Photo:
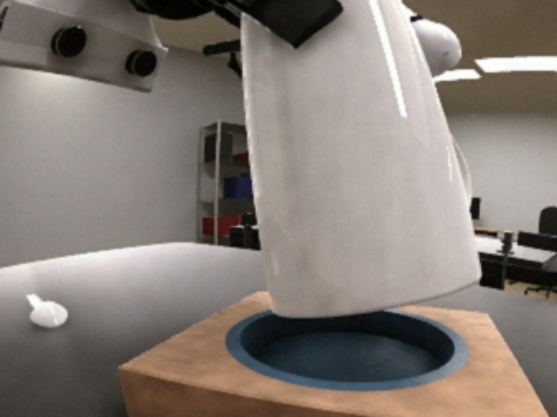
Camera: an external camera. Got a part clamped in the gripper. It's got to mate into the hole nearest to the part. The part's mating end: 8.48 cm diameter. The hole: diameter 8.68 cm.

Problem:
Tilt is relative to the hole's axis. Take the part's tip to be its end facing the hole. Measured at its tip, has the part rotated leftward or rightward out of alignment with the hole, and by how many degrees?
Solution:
Rightward, 13°

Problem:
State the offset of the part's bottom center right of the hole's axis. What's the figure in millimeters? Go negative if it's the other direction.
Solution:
10

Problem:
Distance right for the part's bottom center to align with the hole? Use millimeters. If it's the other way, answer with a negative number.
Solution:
-10

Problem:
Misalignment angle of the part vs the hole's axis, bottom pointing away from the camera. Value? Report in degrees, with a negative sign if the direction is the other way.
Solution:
-4

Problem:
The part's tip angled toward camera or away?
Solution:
toward

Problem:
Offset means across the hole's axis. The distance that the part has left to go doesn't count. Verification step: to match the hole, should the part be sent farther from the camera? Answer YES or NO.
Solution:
NO

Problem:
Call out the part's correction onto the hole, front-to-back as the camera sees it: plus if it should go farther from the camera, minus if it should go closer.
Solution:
-4 mm

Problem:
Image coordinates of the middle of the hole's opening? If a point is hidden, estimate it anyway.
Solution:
(347, 334)

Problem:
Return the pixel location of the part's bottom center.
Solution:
(376, 290)

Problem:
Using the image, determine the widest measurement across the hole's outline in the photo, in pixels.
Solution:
215 px

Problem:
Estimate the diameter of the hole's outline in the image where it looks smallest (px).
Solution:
75 px

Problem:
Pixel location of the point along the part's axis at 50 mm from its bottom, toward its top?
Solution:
(353, 167)

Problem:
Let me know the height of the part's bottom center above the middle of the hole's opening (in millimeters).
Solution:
18 mm

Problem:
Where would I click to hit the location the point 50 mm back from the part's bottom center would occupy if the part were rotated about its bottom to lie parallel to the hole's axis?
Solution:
(383, 164)

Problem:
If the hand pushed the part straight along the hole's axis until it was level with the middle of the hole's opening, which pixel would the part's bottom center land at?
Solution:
(373, 332)
